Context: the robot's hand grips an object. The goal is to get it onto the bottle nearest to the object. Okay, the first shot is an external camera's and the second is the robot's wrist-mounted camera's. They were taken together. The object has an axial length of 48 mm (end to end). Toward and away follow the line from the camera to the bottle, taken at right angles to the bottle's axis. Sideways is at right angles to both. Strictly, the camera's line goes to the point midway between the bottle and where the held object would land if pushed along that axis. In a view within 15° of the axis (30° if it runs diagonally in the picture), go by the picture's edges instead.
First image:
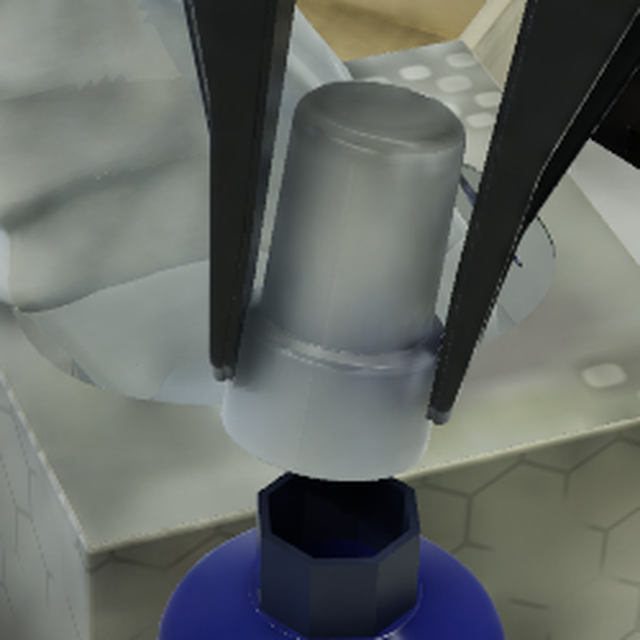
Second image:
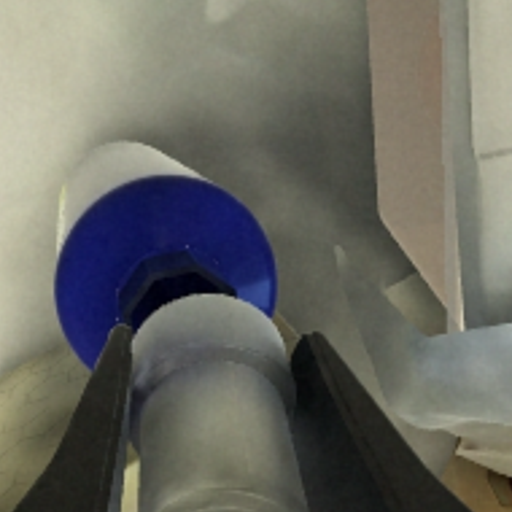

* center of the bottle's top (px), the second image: (183, 324)
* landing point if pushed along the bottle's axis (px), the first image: (322, 488)
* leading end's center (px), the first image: (324, 430)
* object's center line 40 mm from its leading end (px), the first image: (370, 164)
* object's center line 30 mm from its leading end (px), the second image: (219, 470)
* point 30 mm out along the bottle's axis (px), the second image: (212, 380)
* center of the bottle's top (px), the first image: (338, 511)
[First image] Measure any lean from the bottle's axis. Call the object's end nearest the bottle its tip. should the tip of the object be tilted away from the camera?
yes
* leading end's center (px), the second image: (206, 365)
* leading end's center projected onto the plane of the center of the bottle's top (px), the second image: (197, 347)
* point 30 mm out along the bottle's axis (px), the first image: (345, 339)
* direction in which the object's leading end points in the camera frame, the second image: [0.00, -0.54, 0.84]
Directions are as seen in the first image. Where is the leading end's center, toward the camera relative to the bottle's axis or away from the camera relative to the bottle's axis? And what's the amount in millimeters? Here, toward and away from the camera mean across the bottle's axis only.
away, 5 mm
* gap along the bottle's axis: 10 mm
